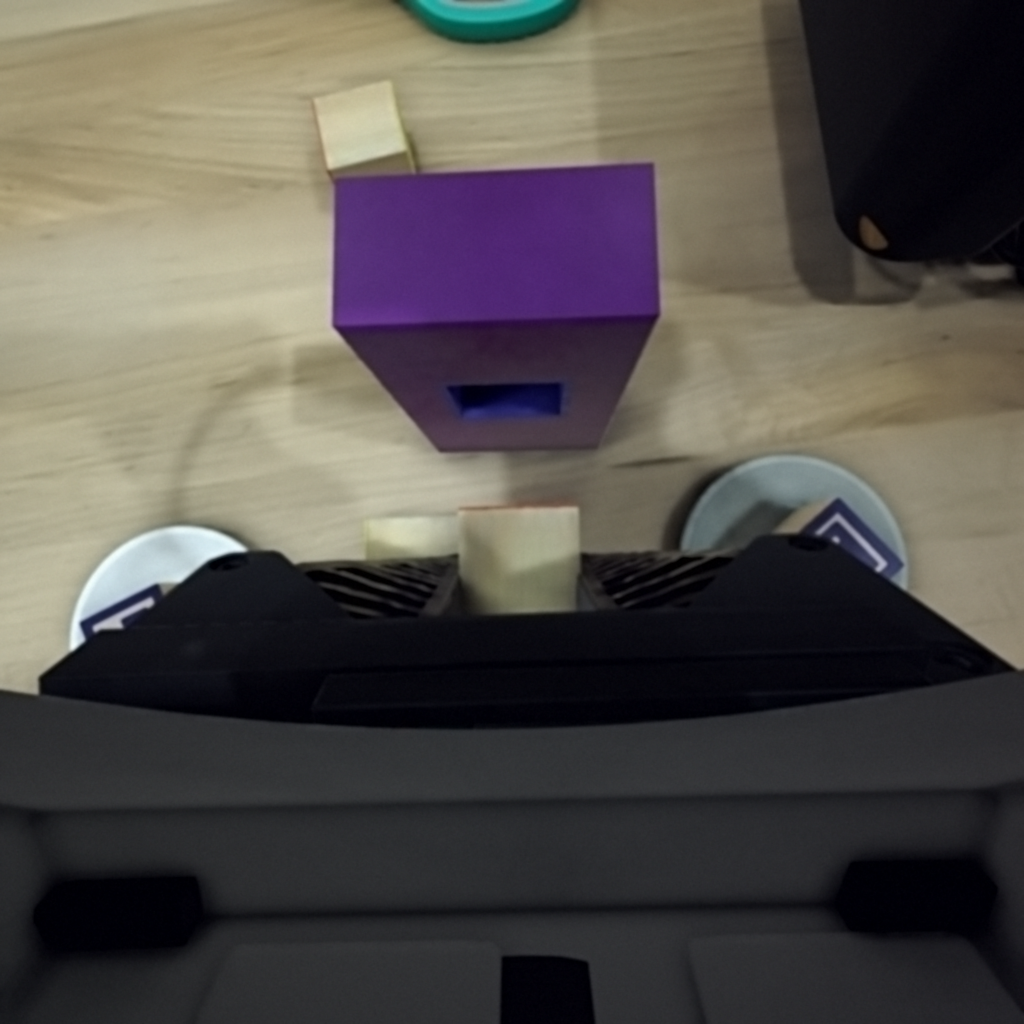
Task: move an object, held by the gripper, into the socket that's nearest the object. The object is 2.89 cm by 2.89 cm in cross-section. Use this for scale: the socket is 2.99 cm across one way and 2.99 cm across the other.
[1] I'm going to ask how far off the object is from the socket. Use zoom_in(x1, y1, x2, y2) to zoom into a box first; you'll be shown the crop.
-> zoom_in(370, 300, 710, 640)
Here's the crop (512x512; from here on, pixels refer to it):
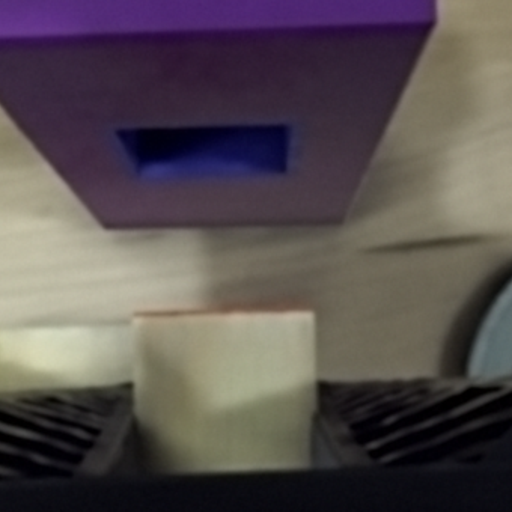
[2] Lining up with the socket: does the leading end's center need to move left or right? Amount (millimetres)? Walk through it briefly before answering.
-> Leading end at (223, 317), socket at (208, 153)
Gap along the axis ≈ 30.7 mm
Pushed straight in, it lands at (220, 147)
Its miss has a component of 12.3 px right
Scale that way ≈ 5.5 px/mm
Offset = 12.3 / 5.5 = 2.2 mm
Final answer: 2.2 mm left
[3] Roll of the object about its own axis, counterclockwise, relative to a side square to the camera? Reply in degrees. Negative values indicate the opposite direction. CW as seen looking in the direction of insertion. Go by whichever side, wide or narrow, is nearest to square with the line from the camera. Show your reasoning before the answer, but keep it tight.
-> Across its leading end, its midline runs from (140, 319) to (305, 314)
Square to the camera, that would run from (141, 319) to (305, 314)
So it's rolled about 0°
Final answer: 0
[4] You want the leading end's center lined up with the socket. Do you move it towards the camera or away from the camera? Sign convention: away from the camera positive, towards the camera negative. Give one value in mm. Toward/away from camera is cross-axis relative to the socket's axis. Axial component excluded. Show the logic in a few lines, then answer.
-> Leading end at (223, 317), socket at (208, 153)
Gap along the axis ≈ 30.7 mm
Pushed straight in, it lands at (220, 147)
Its miss has a component of 5.5 px towards the camera
Scale that way ≈ 1.67 px/mm
Offset = 5.5 / 1.67 = 3.3 mm
Final answer: 3.3
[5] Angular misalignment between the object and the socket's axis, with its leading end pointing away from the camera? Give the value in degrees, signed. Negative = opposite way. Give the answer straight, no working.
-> -1
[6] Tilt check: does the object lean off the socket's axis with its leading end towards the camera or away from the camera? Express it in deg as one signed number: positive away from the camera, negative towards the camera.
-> -1
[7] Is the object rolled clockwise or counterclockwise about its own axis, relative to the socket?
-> clockwise
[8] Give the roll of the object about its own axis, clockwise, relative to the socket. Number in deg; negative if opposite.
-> 2
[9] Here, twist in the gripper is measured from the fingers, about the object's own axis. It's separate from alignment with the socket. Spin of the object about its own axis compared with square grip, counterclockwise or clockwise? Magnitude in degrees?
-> 1° clockwise
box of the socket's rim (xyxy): [114, 124, 293, 177]
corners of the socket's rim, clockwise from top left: (114, 129), (293, 124), (287, 173), (138, 177)
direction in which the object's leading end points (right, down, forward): [-0.03, -1.00, 0.09]
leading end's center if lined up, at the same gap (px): (210, 319)
